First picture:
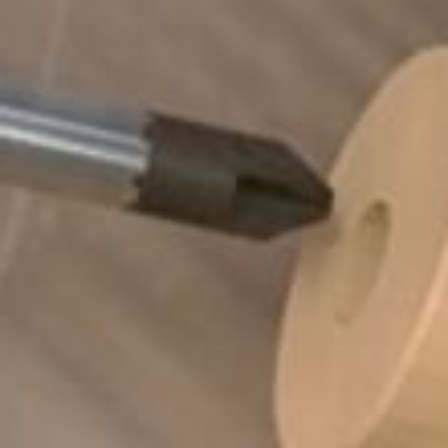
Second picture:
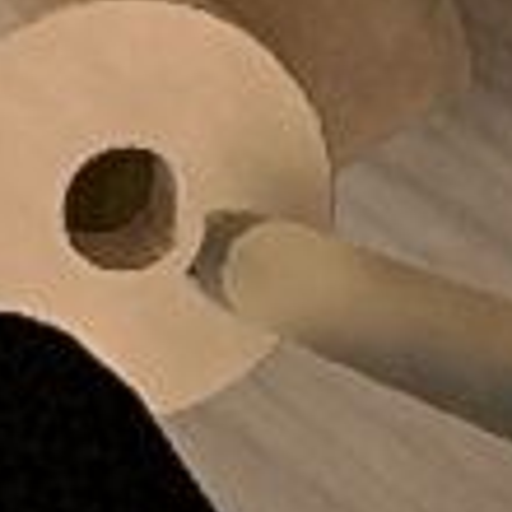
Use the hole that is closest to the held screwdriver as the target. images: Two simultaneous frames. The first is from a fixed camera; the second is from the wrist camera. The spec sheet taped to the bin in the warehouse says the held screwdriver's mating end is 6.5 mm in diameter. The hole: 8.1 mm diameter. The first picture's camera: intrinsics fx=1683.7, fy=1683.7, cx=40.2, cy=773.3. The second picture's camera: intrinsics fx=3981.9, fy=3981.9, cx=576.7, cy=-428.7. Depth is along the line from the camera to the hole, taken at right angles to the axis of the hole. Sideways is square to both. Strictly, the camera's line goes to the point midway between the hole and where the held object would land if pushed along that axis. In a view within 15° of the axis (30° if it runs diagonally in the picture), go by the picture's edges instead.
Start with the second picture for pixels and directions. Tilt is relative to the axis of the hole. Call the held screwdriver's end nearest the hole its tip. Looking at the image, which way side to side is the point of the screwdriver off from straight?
Left

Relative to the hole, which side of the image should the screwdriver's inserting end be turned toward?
Right

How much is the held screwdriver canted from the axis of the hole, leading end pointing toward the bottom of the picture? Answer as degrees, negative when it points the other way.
4.4

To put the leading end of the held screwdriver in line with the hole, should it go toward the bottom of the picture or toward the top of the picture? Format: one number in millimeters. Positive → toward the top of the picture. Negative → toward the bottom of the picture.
2.7
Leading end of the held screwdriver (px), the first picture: [329, 205]
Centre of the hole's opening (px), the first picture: [360, 263]
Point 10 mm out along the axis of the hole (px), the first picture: [220, 220]
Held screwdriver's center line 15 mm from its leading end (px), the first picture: [115, 156]
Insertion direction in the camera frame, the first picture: [0.95, 0.21, 0.23]
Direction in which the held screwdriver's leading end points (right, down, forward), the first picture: [0.98, 0.18, 0.11]
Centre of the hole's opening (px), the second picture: [125, 209]
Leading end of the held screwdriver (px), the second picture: [216, 250]
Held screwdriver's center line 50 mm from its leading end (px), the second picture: [466, 352]
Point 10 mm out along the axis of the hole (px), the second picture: [149, 238]
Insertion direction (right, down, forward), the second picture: [-0.26, -0.02, 0.96]
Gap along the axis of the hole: 1.6 mm
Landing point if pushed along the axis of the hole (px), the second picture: [212, 246]
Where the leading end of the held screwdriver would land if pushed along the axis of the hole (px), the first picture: [350, 211]

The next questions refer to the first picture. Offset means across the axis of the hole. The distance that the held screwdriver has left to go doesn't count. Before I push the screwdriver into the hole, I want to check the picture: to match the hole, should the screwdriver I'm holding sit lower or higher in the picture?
lower

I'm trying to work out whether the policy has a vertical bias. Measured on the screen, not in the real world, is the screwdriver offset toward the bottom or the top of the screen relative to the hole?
Top
